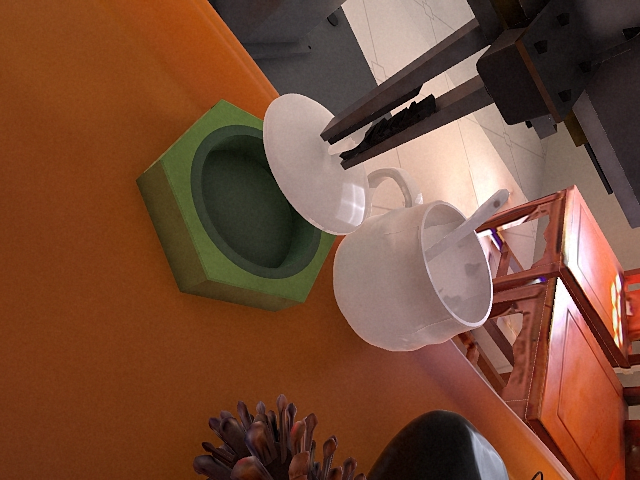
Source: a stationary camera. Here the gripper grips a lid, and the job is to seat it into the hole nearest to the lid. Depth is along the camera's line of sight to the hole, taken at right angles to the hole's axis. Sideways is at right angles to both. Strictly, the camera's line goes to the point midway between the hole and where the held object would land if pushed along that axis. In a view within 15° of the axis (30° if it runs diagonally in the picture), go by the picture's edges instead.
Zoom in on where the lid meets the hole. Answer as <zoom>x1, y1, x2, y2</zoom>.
<zoom>150, 70, 430, 350</zoom>
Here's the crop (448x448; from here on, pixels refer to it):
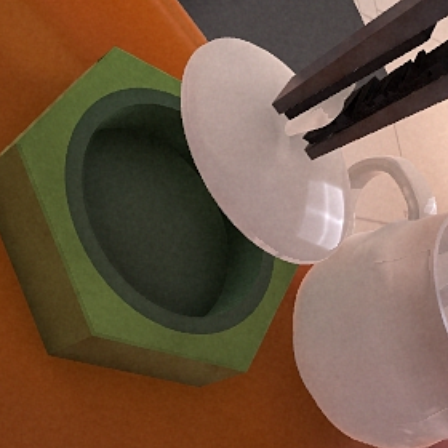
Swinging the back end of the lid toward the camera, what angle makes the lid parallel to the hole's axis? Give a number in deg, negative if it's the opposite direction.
+5.0
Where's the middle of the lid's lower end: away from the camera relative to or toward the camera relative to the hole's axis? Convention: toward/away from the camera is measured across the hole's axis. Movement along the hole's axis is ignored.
away
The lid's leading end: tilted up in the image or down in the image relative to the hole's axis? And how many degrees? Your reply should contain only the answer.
0.0 degrees
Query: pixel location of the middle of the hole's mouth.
(181, 207)
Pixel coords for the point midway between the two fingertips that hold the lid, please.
(304, 116)
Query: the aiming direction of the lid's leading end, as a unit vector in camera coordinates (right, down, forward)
[-0.74, 0.33, 0.59]
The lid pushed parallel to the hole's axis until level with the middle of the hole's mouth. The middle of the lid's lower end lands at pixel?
(194, 195)
